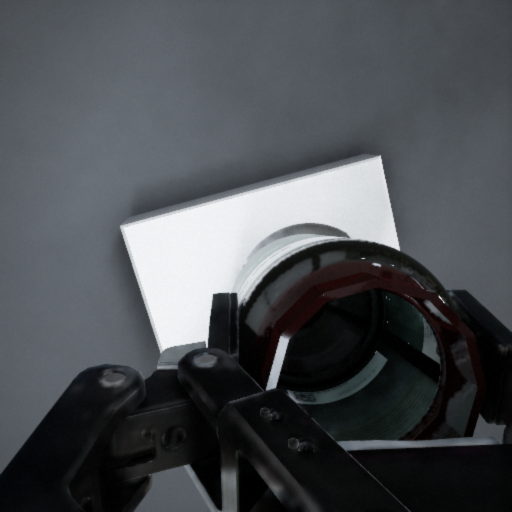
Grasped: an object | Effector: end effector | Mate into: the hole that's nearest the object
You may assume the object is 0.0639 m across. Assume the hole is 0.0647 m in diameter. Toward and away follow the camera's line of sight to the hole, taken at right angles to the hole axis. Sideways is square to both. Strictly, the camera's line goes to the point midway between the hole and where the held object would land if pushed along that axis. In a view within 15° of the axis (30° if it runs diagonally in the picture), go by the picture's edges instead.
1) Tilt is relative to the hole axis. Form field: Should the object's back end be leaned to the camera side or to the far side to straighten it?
The back end should be leaned 8° to the far side.

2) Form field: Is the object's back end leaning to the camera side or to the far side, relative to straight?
The back end leans 8° to the camera side.

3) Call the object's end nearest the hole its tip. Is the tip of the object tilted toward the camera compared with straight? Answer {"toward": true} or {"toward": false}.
{"toward": false}

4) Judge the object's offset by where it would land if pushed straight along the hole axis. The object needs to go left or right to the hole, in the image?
Right

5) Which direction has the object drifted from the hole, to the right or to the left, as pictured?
It has drifted to the left.

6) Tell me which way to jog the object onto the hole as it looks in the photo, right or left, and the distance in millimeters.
Right, 4.6 millimeters
